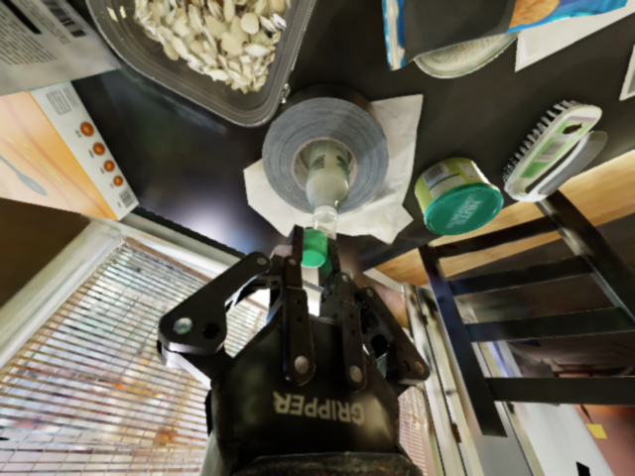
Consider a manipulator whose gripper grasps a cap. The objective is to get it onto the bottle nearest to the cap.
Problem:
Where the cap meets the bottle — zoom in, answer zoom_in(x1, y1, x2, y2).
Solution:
zoom_in(260, 180, 360, 280)
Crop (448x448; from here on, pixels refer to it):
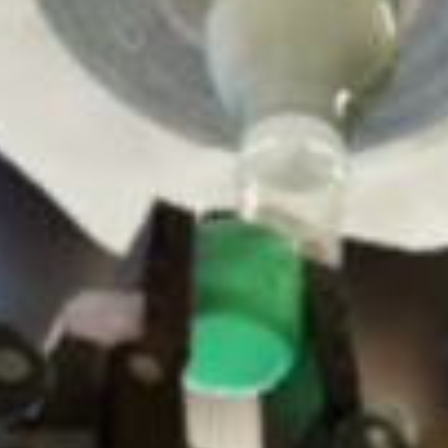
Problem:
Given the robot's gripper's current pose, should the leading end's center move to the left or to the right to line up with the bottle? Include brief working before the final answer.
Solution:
Leading end at (234, 263), bottle at (286, 262)
Gap along the axis ≈ 4.5 mm
Pushed straight on, it lands at (236, 244)
Its miss has a component of 51.6 px to the left
Scale that way ≈ 5.23 px/mm
Offset = 51.6 / 5.23 = 9.9 mm
Answer: right
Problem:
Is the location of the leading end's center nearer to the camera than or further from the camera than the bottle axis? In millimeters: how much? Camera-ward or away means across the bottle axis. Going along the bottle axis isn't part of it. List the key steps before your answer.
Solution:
Leading end at (234, 263), bottle at (286, 262)
Gap along the axis ≈ 4.5 mm
Pushed straight on, it lands at (236, 244)
Its miss has a component of 13.8 px nearer to the camera
Scale that way ≈ 3.4 px/mm
Offset = 13.8 / 3.4 = 4.1 mm
Answer: 4.1 mm nearer
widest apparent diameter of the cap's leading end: 136 px
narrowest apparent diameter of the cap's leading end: 87 px
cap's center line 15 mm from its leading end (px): (226, 329)
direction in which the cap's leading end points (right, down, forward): [0.07, -0.77, 0.64]
